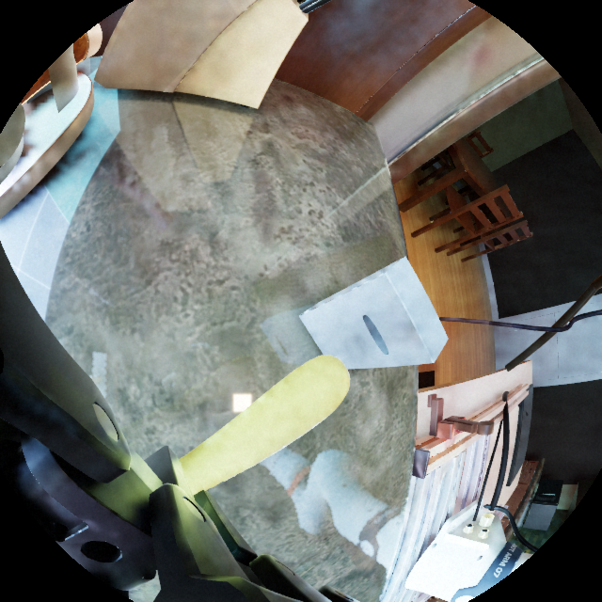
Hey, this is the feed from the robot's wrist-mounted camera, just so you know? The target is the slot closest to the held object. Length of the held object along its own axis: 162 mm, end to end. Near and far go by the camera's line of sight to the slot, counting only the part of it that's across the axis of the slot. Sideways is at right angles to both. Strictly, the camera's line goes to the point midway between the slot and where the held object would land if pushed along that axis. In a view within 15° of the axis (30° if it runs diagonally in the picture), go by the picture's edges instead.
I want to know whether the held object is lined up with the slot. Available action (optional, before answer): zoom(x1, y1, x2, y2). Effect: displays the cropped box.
zoom(200, 200, 490, 490)
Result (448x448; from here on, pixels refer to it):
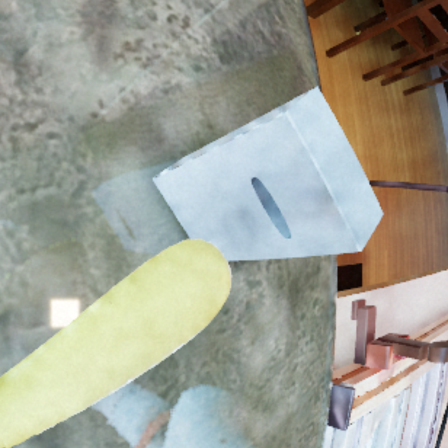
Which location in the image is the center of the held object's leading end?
[223, 256]
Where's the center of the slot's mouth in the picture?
[271, 209]
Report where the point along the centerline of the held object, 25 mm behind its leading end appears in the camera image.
[152, 317]
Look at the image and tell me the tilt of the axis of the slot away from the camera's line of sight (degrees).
51.4 degrees
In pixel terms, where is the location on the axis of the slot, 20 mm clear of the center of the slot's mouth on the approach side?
[231, 248]
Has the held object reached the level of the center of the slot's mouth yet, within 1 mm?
no
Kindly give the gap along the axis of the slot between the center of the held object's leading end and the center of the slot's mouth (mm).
26.0 mm
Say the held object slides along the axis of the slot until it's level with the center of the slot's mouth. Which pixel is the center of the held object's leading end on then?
[278, 202]
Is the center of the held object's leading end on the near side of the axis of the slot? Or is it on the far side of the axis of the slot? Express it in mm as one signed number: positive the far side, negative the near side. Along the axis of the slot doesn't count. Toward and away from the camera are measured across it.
-4.6
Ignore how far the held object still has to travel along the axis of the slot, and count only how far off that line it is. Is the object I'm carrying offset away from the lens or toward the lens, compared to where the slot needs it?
It's offset toward the lens.
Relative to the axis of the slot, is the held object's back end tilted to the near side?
yes
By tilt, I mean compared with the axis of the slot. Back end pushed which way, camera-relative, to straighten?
Away from the camera.
